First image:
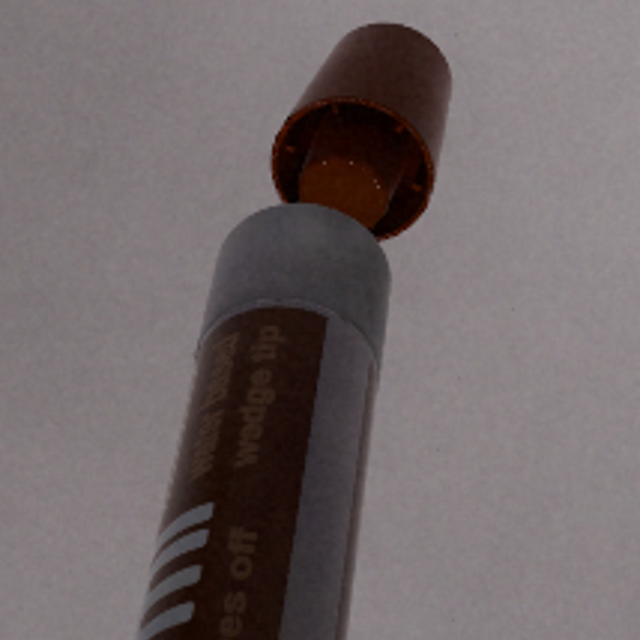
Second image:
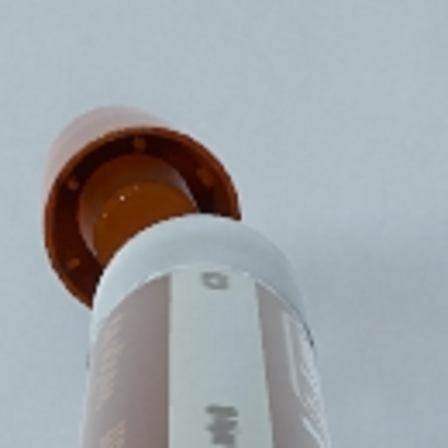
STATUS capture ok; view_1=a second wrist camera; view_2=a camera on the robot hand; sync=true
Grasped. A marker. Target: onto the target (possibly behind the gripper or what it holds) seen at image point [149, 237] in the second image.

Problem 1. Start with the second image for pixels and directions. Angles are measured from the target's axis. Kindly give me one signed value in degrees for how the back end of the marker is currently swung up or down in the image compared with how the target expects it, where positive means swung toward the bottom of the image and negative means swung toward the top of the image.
+2°
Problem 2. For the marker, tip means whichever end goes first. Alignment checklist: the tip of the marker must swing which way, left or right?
left
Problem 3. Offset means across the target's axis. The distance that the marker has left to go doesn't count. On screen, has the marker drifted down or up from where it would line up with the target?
Down
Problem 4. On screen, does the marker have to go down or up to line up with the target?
Up
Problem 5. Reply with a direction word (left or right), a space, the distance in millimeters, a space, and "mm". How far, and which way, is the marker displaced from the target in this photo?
right 2 mm
